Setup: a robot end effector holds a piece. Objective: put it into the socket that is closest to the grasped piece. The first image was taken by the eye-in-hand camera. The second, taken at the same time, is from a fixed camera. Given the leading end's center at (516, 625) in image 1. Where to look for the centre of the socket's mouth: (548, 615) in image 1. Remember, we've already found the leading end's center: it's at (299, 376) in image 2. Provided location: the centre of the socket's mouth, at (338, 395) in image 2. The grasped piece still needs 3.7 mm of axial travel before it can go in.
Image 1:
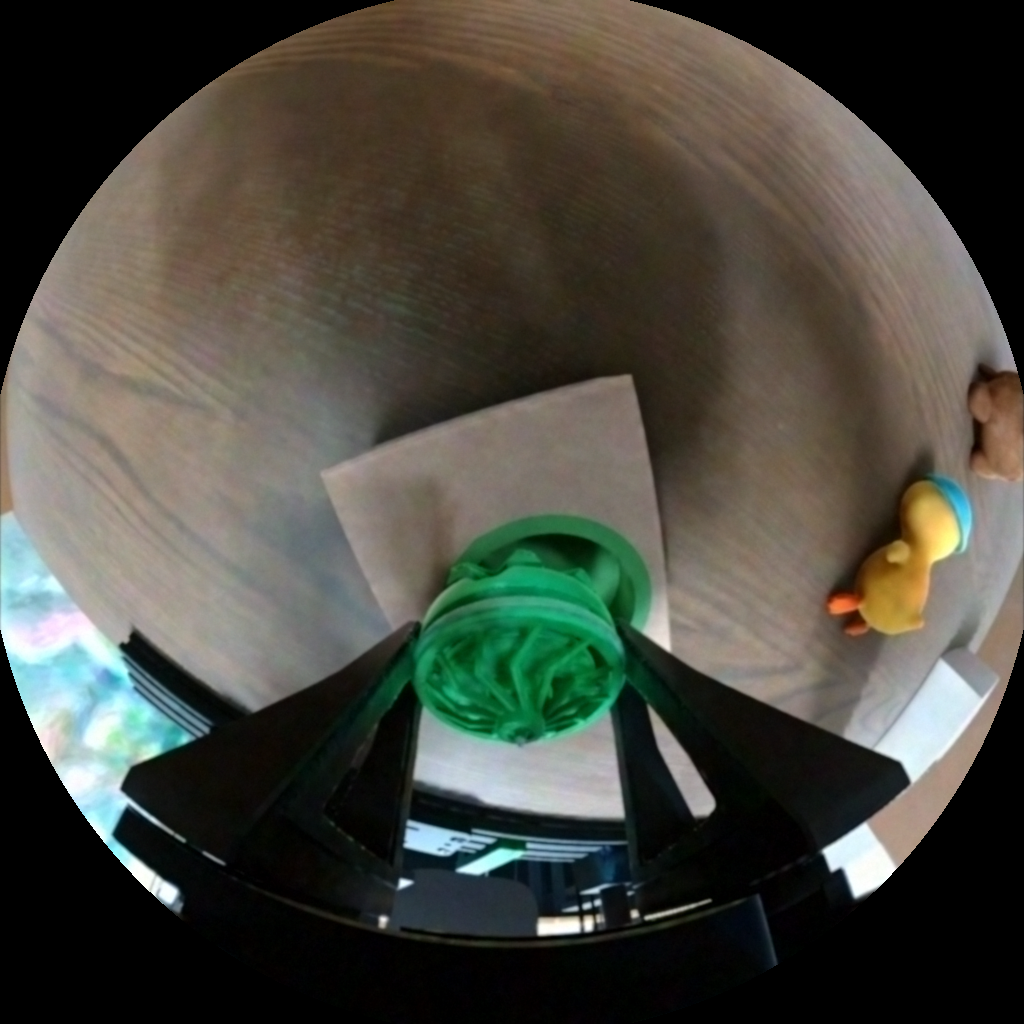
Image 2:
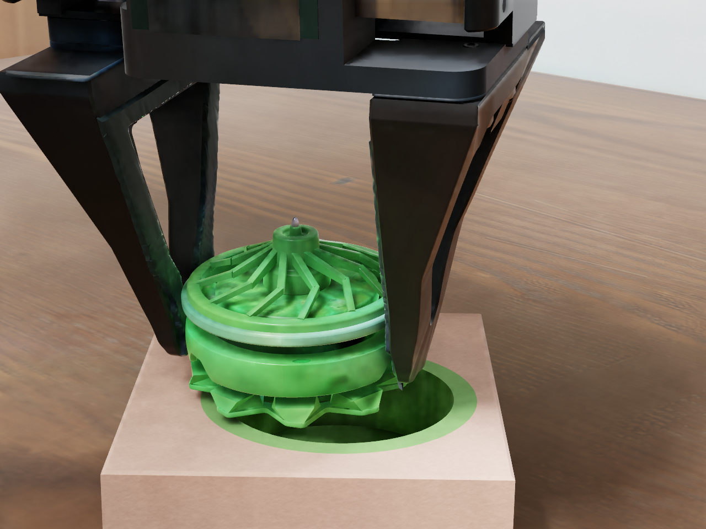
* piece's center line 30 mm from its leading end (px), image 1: (519, 714)
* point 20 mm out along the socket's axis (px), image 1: (555, 662)
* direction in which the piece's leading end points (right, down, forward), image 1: [-0.01, -0.41, 0.91]
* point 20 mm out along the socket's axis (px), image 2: (339, 312)
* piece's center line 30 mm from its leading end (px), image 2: (295, 253)
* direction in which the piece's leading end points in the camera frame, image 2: [0.01, 0.92, 0.38]
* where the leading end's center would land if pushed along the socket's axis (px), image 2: (299, 391)
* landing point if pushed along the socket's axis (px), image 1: (516, 617)

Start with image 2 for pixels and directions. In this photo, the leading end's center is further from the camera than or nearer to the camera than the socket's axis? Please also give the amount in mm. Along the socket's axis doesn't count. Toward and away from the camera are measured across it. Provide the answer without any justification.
further, 2 mm

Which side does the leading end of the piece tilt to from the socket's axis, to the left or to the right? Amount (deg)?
right, 2°

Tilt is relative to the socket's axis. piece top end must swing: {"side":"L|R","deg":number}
{"side":"R","deg":2}

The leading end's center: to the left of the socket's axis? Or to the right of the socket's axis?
left

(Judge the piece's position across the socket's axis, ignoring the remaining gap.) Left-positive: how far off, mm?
9 mm

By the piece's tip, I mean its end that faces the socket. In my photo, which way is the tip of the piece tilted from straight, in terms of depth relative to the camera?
Away from the camera

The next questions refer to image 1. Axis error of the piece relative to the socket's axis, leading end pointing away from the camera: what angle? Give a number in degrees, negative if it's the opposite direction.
-5

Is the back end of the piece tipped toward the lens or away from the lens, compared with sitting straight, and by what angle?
Away from the lens, 5°
